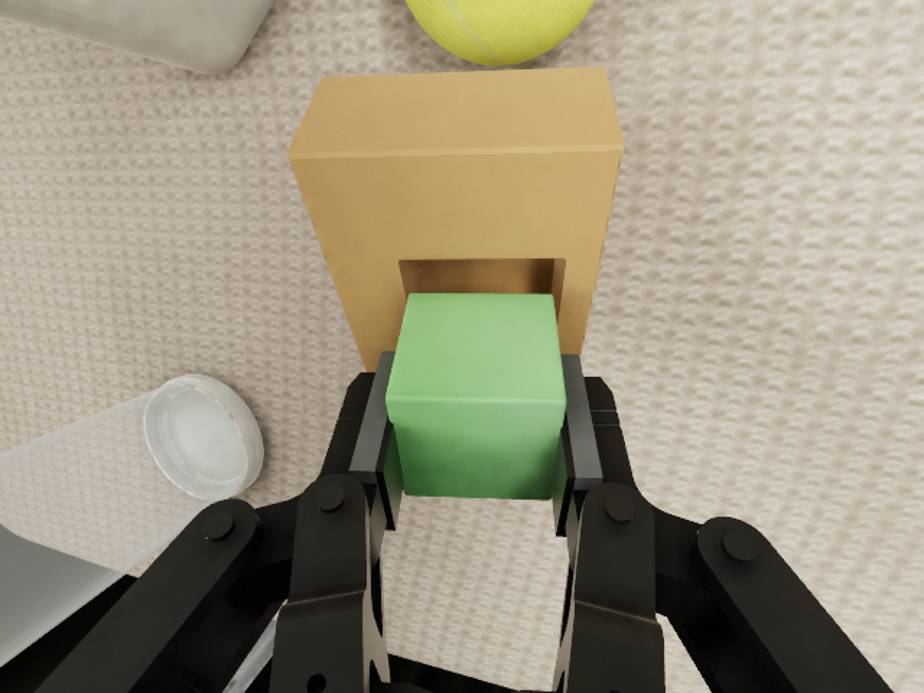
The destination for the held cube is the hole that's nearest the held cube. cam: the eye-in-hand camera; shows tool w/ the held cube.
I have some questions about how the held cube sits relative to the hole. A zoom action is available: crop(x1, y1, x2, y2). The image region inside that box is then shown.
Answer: crop(260, 180, 620, 540)
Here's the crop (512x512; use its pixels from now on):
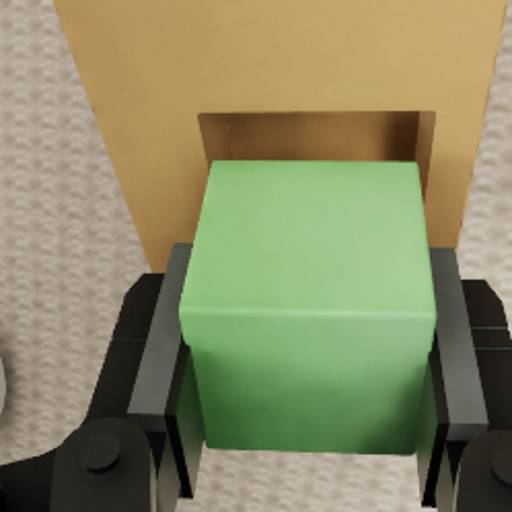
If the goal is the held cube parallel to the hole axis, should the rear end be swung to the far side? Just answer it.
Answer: yes
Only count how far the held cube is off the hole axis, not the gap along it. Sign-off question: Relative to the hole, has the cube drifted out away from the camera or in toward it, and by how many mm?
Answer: Out away from the camera, 4.1 mm
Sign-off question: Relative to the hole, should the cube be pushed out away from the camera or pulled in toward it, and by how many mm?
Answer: In toward the camera, 4.1 mm
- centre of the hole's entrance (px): [318, 191]
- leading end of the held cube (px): [314, 235]
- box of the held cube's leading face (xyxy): [211, 158, 418, 301]
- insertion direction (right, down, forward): [0.05, -0.79, 0.61]
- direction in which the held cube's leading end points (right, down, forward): [0.06, -0.67, 0.74]
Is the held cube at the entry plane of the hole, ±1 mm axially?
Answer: no
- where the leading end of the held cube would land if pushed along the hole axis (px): [316, 205]
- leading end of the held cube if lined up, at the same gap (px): [317, 221]
